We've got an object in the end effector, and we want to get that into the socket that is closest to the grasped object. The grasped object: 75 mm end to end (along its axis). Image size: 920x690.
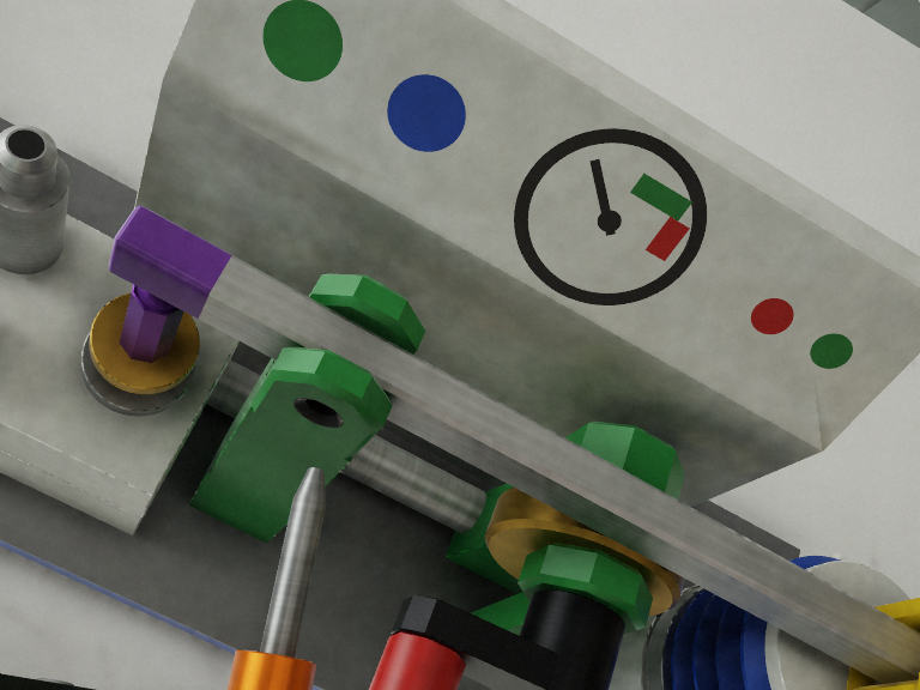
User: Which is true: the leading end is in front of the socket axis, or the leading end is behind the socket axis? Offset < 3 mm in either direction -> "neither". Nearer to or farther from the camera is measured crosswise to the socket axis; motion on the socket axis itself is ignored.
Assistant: In front
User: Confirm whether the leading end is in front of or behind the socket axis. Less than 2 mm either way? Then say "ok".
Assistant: In front
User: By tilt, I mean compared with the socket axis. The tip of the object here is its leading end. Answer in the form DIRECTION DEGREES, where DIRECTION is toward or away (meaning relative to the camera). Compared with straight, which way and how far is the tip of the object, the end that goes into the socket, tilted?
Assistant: toward 7
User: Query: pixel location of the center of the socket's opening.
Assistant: (318, 413)
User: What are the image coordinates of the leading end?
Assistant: (316, 469)
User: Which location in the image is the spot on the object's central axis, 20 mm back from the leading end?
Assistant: (293, 580)
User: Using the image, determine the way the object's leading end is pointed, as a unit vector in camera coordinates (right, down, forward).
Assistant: [0.15, -0.92, 0.37]
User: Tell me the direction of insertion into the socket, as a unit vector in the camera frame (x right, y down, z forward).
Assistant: [0.34, -0.80, 0.50]
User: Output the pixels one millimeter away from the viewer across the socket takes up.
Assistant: 2.0
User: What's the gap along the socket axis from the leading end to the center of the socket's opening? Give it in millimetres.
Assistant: 13.9 mm
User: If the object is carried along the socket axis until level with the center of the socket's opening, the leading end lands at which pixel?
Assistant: (346, 406)
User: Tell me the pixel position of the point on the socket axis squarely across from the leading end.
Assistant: (288, 474)
